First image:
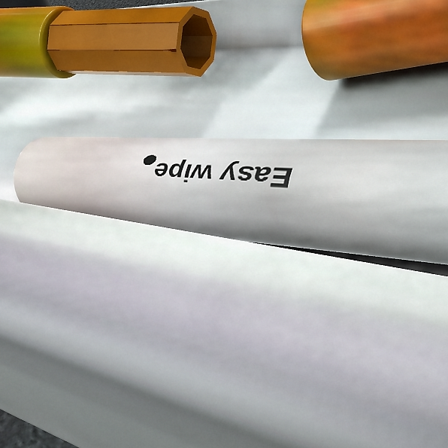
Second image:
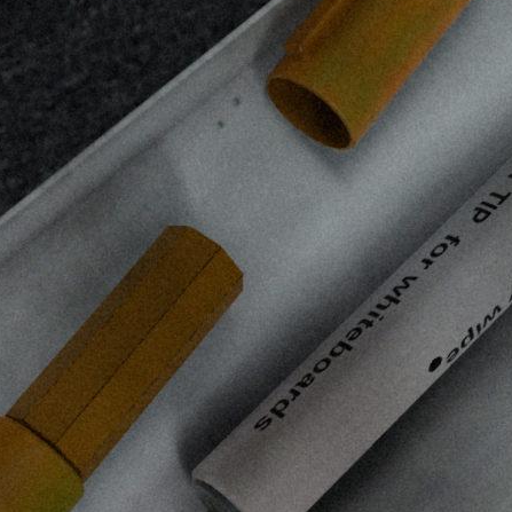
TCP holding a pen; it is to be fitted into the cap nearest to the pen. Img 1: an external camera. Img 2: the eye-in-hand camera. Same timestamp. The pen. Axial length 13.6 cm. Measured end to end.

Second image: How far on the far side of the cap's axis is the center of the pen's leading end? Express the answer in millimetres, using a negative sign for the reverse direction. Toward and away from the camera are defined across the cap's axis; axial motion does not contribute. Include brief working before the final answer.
The second image: leading end at (205, 258), cap at (308, 113)
The first image: leading end at (196, 42), cap at (324, 35)
Let g be the gap along the axis, d the offset away from the second image's camera, and s the offset to the right in the second image
s ≈ 1.9 mm
In the second image it looks 24.2 mm out along the axis: 0.94 g + 0.35 d = 24.2
In the first image it looks -3.3 mm across the axis (down is positive): 1.0 d + 0.05 s = -3.3
Solving: g = 27.0 mm, d = -3.4 mm
So: -3.4

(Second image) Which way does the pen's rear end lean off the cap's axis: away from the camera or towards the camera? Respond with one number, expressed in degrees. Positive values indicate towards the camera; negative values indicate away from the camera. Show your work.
If it were straight, the pen would be seen about 77° from end-on
It's seen about 68° from end-on
Its rear end leans 77 - 68 = 9° towards the camera, so its leading end points away from the camera
So: 9

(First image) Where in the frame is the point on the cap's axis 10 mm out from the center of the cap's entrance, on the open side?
(277, 43)

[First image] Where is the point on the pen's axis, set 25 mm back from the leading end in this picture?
(103, 42)

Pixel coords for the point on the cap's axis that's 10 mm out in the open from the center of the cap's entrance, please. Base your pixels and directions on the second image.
(265, 164)

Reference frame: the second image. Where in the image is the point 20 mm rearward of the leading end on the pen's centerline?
(116, 363)

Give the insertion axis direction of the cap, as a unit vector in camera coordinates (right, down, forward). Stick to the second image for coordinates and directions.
[0.64, -0.75, 0.14]

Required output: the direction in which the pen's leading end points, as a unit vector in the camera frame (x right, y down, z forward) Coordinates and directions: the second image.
[0.63, -0.72, 0.29]

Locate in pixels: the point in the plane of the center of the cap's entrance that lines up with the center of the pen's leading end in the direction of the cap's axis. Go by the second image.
(324, 115)

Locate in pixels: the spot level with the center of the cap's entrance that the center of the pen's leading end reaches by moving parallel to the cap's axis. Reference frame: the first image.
(316, 17)

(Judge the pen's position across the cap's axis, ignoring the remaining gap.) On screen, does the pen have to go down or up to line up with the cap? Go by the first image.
Down

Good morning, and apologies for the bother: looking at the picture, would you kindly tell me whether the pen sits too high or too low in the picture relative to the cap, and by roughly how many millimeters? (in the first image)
Too high, by 3.3 mm
